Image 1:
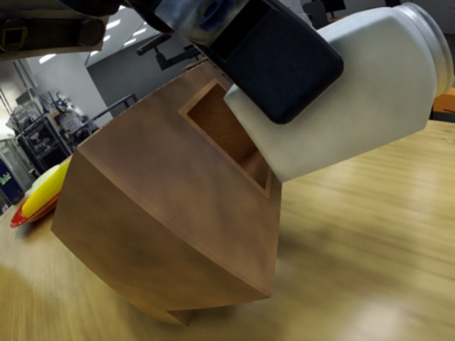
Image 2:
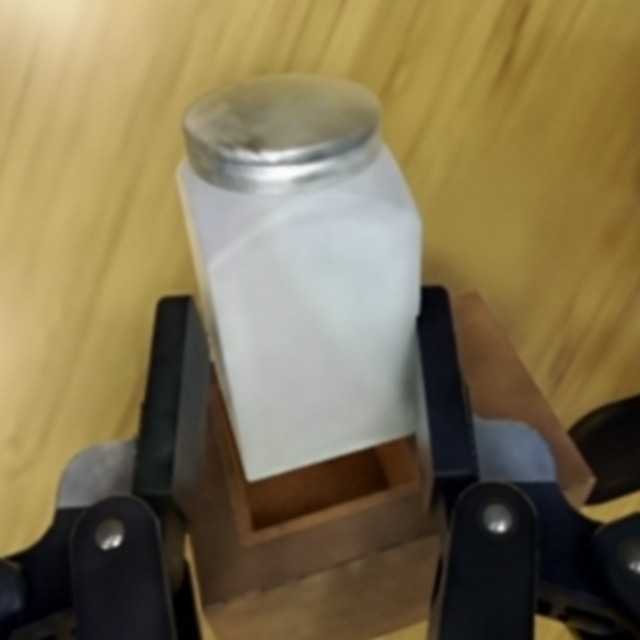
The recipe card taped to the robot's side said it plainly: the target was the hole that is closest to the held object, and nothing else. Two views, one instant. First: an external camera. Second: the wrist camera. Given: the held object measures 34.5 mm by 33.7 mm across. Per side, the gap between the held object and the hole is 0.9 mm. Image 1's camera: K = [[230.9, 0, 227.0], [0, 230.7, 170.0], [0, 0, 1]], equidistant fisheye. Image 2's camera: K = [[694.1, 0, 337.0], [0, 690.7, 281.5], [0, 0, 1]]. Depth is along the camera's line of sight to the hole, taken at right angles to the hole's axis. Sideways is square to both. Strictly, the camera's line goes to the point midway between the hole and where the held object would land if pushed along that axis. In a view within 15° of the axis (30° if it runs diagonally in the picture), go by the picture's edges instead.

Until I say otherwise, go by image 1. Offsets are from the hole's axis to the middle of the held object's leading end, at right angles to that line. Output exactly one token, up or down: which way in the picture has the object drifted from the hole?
down

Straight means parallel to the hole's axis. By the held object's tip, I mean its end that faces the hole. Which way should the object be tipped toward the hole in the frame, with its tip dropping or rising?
dropping

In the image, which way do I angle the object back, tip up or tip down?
Tip down

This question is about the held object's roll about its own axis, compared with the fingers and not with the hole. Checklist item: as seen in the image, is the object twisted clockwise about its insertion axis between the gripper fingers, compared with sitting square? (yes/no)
No
